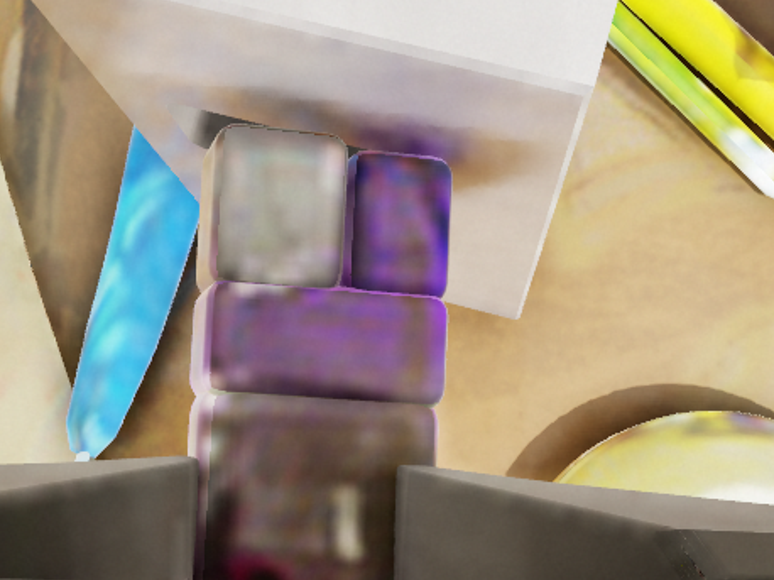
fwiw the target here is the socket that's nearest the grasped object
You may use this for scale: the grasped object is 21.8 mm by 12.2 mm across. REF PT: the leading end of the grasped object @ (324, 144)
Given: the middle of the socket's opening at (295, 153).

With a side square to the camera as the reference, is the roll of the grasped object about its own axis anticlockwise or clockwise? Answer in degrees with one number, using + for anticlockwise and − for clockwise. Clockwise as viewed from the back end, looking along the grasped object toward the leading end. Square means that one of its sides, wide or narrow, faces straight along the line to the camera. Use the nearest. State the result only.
-12

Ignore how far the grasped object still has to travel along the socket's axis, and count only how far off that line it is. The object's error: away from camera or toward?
Toward the camera.

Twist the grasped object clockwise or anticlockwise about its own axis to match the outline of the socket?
anticlockwise

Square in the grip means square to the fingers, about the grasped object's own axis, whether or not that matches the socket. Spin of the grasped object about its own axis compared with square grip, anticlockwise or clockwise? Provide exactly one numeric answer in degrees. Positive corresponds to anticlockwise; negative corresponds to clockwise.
-11

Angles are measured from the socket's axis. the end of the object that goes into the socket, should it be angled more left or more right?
right

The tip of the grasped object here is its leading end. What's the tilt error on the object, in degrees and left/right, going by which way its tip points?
13° left
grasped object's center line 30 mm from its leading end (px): (306, 472)
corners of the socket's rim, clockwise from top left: (160, 99), (413, 161), (418, 201), (193, 146)
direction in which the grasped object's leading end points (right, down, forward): [0.05, -1.00, 0.06]
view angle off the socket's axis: 76°
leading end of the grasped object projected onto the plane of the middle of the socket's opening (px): (328, 129)
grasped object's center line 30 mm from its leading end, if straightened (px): (234, 460)
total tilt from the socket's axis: 13°
